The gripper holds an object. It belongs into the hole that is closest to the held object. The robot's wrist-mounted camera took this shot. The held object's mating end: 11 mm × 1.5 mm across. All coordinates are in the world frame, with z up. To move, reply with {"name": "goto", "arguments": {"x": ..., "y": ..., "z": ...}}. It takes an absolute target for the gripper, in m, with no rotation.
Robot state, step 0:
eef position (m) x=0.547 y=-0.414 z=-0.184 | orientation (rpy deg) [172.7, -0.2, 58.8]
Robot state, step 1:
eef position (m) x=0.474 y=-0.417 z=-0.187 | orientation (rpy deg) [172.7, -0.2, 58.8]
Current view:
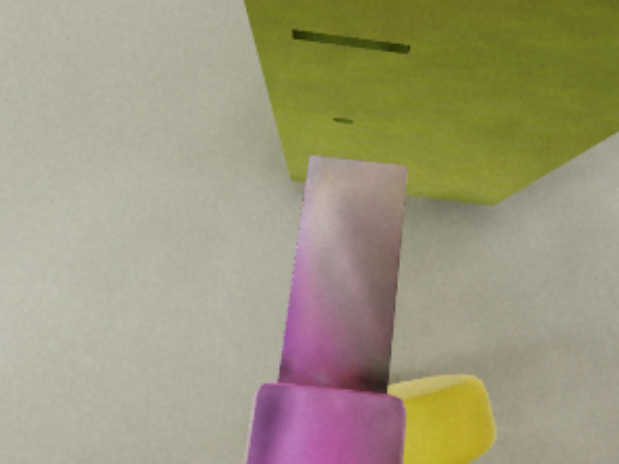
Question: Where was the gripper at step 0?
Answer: x=0.547 y=-0.414 z=-0.184

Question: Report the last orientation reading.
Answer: [172.7, -0.2, 58.8]
